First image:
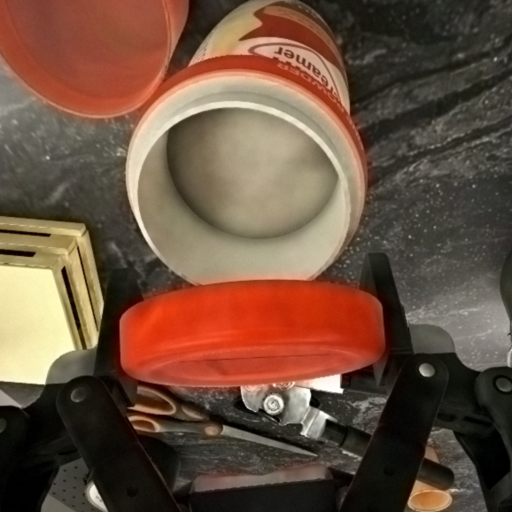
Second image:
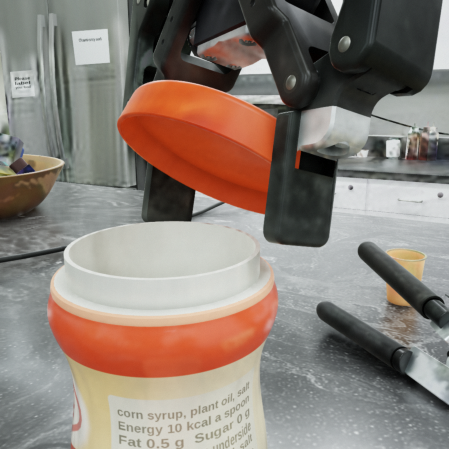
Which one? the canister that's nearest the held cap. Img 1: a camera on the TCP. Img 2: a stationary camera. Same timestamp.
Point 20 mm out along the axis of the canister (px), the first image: [232, 251]
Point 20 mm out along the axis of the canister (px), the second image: [162, 185]
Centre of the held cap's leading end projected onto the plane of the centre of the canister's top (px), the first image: [260, 277]
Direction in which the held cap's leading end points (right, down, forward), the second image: [-0.39, 0.90, -0.19]
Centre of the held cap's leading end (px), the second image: [212, 172]

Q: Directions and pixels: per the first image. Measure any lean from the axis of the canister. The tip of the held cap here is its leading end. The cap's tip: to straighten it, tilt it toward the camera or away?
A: Away, by 33°.

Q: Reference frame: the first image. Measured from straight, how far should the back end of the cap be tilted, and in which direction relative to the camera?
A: 33°, toward the camera
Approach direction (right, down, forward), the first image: [0.04, -0.64, 0.77]
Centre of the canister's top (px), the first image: [241, 214]

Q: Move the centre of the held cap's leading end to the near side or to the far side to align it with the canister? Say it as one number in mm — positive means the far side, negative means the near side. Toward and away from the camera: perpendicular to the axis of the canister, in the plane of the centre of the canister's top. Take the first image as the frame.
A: -22

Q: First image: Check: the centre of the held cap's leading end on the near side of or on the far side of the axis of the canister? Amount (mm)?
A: 22 mm to the far side
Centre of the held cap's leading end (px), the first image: [254, 321]
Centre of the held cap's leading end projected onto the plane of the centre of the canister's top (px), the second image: [213, 230]

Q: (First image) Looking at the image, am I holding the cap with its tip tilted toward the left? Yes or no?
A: Yes

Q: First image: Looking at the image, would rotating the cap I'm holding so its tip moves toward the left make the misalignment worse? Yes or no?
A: Yes
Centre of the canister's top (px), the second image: [164, 244]
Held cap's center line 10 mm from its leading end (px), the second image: [223, 148]

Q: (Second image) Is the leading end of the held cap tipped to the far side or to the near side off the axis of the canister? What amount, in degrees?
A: 25° to the near side

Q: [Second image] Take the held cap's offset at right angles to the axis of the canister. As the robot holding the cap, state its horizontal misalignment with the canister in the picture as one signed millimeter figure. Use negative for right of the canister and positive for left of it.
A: -17 mm

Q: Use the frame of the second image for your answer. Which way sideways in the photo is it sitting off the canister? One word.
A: right
